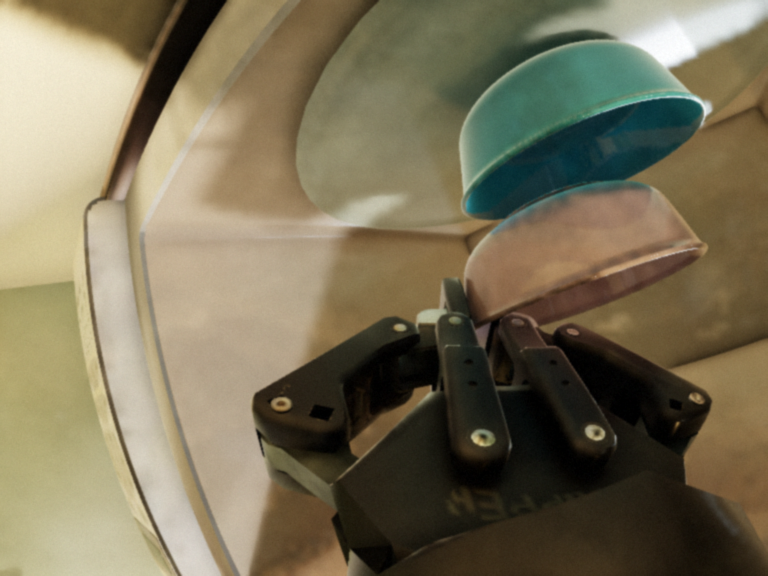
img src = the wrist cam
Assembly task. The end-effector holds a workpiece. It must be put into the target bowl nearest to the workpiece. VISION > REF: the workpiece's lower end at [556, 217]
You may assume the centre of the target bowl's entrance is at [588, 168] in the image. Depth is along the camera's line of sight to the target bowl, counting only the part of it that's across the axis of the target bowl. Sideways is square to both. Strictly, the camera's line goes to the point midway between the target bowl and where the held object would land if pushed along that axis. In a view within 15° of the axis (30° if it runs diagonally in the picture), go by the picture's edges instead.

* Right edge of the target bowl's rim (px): [699, 123]
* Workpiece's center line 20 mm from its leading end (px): [572, 257]
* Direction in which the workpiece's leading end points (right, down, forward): [-0.23, -0.93, 0.27]
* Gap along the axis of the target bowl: 12.0 mm
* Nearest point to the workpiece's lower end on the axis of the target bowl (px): [599, 194]
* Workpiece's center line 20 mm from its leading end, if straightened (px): [572, 258]
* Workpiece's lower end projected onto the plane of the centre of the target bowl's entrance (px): [547, 193]
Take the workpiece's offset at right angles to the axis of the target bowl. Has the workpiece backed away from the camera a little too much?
Yes
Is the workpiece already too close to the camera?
No
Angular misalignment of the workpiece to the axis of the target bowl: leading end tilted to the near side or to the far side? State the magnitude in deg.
Far side, 9°
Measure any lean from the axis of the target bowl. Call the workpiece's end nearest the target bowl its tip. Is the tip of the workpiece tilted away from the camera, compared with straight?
Yes
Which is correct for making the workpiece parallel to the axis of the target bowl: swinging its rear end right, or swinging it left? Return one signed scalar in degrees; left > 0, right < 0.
1
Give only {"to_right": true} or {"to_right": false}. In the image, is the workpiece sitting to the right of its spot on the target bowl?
{"to_right": false}
